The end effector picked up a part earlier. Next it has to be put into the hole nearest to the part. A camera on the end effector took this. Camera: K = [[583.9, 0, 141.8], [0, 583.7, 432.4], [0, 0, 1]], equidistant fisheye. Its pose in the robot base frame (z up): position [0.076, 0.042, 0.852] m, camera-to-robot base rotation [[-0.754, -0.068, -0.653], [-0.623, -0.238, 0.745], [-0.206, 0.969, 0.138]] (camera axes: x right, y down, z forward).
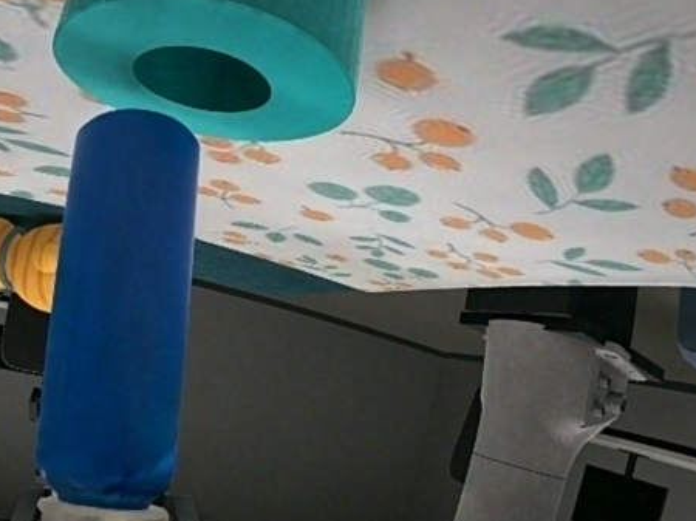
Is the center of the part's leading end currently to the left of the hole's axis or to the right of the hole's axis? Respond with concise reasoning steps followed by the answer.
Leading end at [138, 138], hole at [201, 81]
Gap along the axis ≈ 22.3 mm
Pushed straight in, it lands at [154, 72]
Its miss has a component of 48.2 px to the left
Scale that way ≈ 3.46 px/mm
Offset = 48.2 / 3.46 = 13.9 mm
Answer: Left

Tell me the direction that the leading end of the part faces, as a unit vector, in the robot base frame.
[-0.02, 0.21, -0.98]

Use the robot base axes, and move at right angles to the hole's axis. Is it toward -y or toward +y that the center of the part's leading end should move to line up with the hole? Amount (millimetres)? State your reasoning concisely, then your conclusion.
Move to the right ≈ 13.9 mm, along [-0.80, -0.60, 0.00]
Move further from the camera ≈ -0.4 mm, along [-0.60, 0.80, 0.00]
y: 13.9 × -0.6 + -0.4 × 0.8 = -8.7 mm
Answer: 8.7 mm -y

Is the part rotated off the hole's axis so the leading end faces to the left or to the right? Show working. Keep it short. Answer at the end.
Leading end at [138, 138]
50 mm back along its center line: [120, 305]
If it were straight, that would be at [100, 307]
The difference has a component of 20.0 px to the right
At about 3.76 px/mm, that's 20.0 / 3.76 = 5.3 mm
Its back end leans asin(5.3 / 50) = 6° that way, so its leading end points to the left
Answer: Left

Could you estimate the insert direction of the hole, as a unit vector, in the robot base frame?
[0.00, 0.00, -1.00]

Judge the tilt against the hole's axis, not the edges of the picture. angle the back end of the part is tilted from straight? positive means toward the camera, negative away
+10°

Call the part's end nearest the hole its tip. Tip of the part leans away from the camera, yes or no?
Yes

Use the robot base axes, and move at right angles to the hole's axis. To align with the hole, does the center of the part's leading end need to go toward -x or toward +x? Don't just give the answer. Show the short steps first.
Move to the right ≈ 13.9 mm, along [-0.80, -0.60, 0.00]
Move further from the camera ≈ -0.4 mm, along [-0.60, 0.80, 0.00]
x: 13.9 × -0.8 + -0.4 × -0.6 = -10.9 mm
Answer: -x

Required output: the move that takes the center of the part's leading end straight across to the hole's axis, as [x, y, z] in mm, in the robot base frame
[-10.8, -8.8, 0.0]
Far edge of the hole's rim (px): [193, 108]
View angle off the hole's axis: 63°
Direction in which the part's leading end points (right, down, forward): [0.09, -1.00, 0.03]
